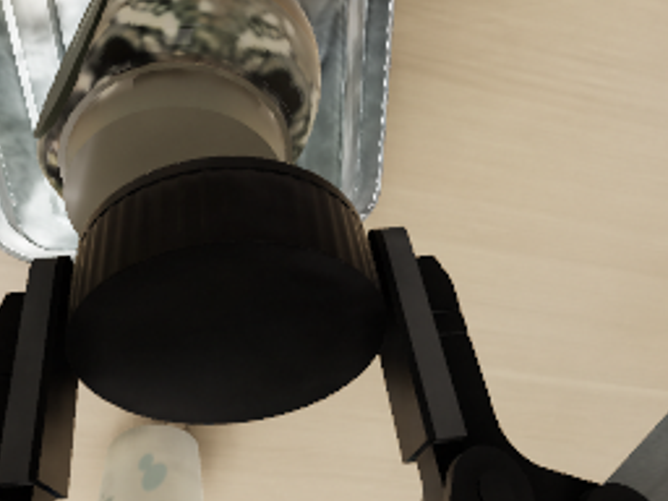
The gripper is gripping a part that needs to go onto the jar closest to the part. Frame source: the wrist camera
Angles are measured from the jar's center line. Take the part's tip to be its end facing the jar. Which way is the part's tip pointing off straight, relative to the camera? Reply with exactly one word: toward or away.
toward
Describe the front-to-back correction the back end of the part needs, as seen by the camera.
Leaning toward the camera
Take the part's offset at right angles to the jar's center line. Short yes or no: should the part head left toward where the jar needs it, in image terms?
Yes
